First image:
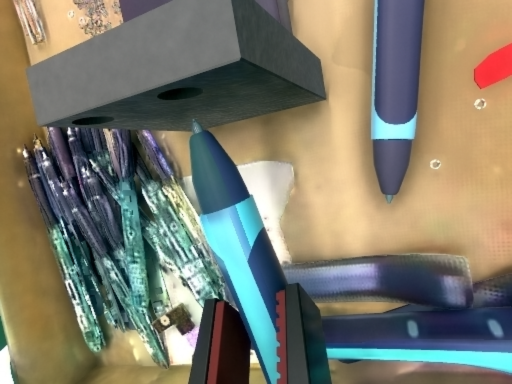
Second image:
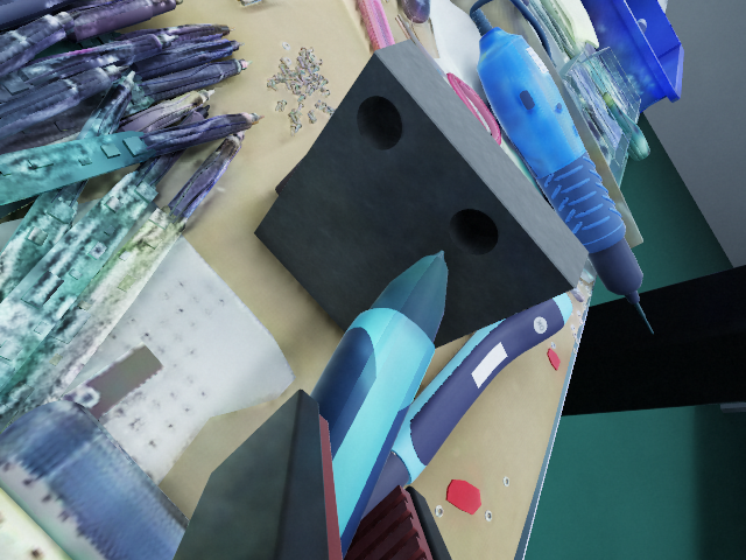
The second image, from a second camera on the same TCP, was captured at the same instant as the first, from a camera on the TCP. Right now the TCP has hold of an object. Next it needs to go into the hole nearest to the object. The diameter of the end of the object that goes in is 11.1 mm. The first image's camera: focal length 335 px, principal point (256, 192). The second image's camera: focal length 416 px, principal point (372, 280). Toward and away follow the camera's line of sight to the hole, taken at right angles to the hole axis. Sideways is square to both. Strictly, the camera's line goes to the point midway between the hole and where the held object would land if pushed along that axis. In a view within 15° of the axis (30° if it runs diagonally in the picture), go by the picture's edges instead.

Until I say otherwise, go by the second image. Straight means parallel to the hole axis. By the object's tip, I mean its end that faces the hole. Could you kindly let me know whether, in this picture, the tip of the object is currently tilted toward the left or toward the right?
The tip is tilted toward the left.
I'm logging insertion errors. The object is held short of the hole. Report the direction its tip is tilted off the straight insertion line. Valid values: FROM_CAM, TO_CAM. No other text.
TO_CAM
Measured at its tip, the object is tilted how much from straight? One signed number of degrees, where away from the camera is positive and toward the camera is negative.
-7°
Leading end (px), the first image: (193, 119)
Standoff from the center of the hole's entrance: 7 mm
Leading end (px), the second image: (442, 252)
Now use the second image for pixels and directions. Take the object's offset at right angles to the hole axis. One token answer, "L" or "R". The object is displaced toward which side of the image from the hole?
L
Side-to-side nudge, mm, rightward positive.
3 mm
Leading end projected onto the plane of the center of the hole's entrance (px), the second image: (452, 239)
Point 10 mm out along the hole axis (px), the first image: (186, 125)
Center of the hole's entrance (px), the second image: (472, 232)
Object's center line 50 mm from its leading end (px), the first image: (242, 254)
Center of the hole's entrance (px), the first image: (180, 94)
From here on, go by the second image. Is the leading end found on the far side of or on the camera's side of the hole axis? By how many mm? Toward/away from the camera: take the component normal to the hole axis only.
Far side, 6 mm
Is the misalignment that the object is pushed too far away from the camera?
Yes
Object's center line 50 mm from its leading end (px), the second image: (355, 397)
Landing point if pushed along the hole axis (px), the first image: (189, 97)
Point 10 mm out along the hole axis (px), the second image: (459, 249)
